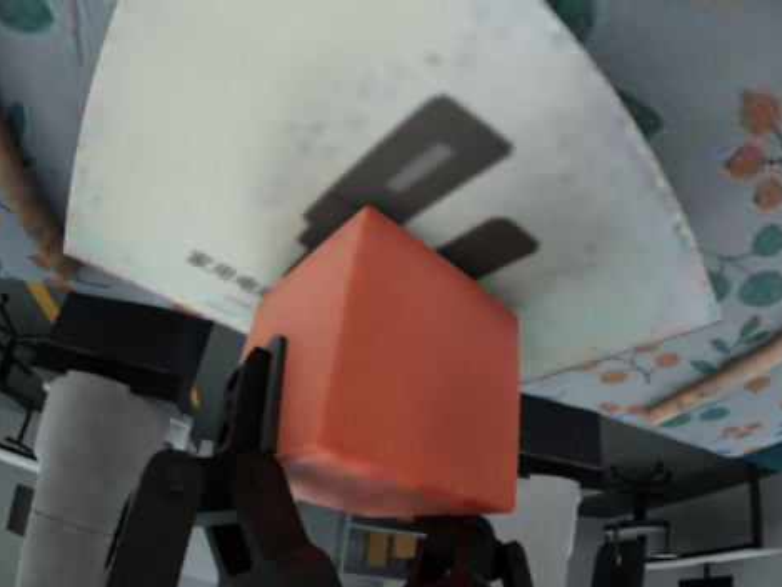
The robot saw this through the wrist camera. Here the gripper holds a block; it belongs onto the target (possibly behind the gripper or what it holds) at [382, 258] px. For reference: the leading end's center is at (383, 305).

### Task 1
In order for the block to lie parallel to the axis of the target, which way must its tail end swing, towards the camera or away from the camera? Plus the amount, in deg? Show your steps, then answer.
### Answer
Leading end at (383, 305)
50 mm back along its center line: (362, 439)
If it were straight, that would be at (364, 439)
The difference has a component of 0.4 px away from the camera
At about 0.97 px/mm, that's 0.4 / 0.97 = 0.4 mm
Its tail end leans asin(0.4 / 50) = 0° that way
=> 0 degrees
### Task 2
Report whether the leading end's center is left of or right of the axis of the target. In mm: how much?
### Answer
Right, 2.7 mm
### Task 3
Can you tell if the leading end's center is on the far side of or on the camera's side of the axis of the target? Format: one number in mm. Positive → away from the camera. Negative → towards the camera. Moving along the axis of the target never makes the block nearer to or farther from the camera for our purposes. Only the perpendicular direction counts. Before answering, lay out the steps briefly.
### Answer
Leading end at (383, 305), target at (382, 258)
Gap along the axis ≈ 1.0 mm
Pushed straight on, it lands at (383, 302)
Its miss has a component of 43.0 px away from the camera
Scale that way ≈ 1.84 px/mm
Offset = 43.0 / 1.84 = 23.4 mm
=> 23.4
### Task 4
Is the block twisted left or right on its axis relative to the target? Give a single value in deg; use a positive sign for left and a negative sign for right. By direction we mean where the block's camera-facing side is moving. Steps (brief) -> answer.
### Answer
Across its leading end, its midline runs from (302, 258) to (448, 344)
Matched to the target, that would run from (303, 258) to (448, 344)
So it's rolled about 0°
=> 0
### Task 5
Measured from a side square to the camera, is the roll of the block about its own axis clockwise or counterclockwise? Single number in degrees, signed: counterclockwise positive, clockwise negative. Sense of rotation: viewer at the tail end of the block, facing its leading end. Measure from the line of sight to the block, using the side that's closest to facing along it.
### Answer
-35
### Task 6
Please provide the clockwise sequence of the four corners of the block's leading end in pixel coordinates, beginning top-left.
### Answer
(258, 300), (368, 201), (520, 315), (392, 367)
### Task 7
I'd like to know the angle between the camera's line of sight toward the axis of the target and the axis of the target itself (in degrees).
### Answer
49 degrees
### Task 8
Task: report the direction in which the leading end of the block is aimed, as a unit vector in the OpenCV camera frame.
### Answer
[0.15, -0.91, 0.38]
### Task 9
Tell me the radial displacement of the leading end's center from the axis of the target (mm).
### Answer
23.5 mm
